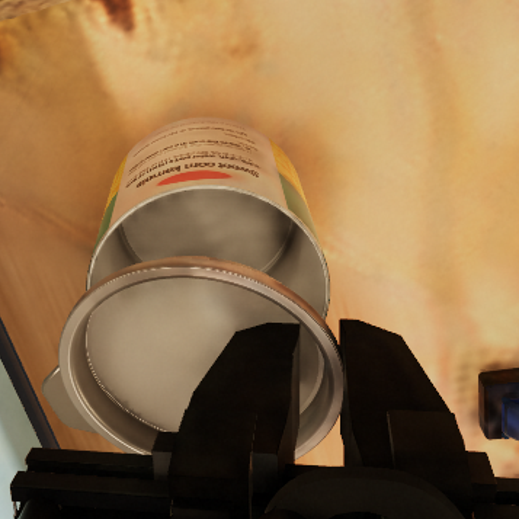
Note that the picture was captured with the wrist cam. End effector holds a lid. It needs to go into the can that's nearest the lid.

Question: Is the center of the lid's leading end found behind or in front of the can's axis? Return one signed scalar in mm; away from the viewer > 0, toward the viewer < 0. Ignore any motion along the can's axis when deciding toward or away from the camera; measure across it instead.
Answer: 3.3
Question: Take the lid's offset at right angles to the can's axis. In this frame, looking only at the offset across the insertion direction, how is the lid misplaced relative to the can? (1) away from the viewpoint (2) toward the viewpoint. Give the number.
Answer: 1
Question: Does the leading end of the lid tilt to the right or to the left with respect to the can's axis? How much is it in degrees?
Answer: 8° right
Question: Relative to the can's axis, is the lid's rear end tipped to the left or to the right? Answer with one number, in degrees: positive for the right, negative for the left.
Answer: -8
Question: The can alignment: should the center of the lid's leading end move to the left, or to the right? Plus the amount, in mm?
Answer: 1.2 mm right
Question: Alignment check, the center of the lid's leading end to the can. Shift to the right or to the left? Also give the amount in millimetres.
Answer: 1.2 mm right
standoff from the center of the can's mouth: 18.5 mm
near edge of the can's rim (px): [206, 188]
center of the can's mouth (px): [208, 297]
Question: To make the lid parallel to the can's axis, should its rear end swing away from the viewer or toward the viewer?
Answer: toward
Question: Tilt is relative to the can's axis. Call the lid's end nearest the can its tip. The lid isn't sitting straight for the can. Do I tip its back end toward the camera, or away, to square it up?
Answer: Toward
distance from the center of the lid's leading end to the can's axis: 3.6 mm
